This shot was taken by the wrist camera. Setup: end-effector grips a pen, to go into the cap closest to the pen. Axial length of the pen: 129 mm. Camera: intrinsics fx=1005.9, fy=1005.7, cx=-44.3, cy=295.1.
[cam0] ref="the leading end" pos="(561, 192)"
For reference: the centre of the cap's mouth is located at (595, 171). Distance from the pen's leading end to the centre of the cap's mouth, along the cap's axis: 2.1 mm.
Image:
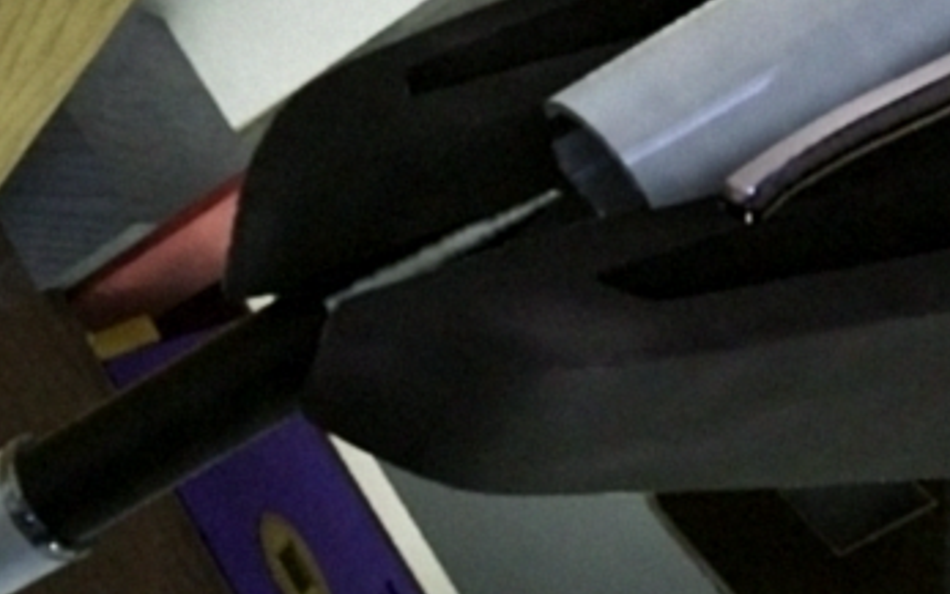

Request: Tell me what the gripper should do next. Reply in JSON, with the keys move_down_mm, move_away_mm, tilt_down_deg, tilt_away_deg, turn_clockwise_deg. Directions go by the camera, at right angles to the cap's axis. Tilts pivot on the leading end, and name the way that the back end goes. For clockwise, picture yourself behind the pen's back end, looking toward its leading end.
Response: {"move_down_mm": 0.0, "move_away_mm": 0.7, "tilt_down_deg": -1, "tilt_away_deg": -15, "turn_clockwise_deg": 0}
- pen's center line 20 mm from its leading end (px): (246, 379)
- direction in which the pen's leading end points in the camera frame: [0.69, -0.53, -0.49]
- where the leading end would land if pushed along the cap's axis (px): (599, 170)
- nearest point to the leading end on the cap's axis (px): (557, 193)
